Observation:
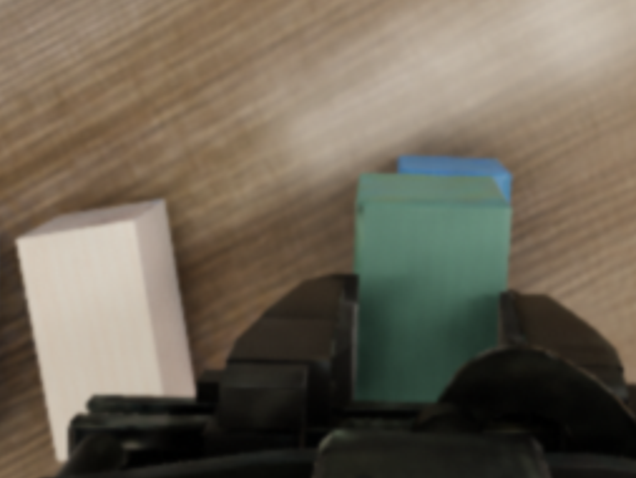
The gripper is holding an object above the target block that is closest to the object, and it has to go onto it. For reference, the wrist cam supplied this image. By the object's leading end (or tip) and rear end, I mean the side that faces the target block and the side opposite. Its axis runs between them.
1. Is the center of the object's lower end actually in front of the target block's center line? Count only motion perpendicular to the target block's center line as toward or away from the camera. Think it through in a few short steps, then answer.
Leading end at x=420, y=305, target block at x=449, y=285
Gap along the axis ≈ 28.0 mm
Pushed straight on, it lands at x=419, y=272
Its miss has a component of 16.4 px toward the viewer
Scale that way ≈ 3.73 px/mm
Offset = 16.4 / 3.73 = 4.4 mm
Answer: yes
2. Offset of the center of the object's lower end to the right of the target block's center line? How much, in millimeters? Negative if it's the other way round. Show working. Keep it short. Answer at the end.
Leading end at x=420, y=305, target block at x=449, y=285
Gap along the axis ≈ 28.0 mm
Pushed straight on, it lands at x=419, y=272
Its miss has a component of 28.7 px to the left
Scale that way ≈ 3.84 px/mm
Offset = 28.7 / 3.84 = 7.5 mm
Answer: -7.5
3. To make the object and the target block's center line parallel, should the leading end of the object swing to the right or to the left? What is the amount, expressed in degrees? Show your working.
Leading end at x=420, y=305
20 mm back along its center line: x=422, y=338
If it were straight, that would be at x=422, y=335
The difference has a component of 0.0 px to the left
At about 4.87 px/mm, that's 0.0 / 4.87 = 0.0 mm
Its rear end leans asin(0.0 / 20) = 0° that way
Answer: 0 degrees
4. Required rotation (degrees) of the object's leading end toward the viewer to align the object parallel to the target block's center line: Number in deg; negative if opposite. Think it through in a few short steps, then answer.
Leading end at x=420, y=305
20 mm back along its center line: x=422, y=338
If it were straight, that would be at x=422, y=335
The difference has a component of 3.1 px away from the viewer
At about 4.67 px/mm, that's 3.1 / 4.67 = 0.7 mm
Its rear end leans asin(0.7 / 20) = 2° that way, so its leading end points toward the viewer
Answer: -2
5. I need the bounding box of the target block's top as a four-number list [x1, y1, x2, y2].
[388, 168, 512, 397]
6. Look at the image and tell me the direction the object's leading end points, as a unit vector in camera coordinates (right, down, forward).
[-0.09, -0.16, 0.98]
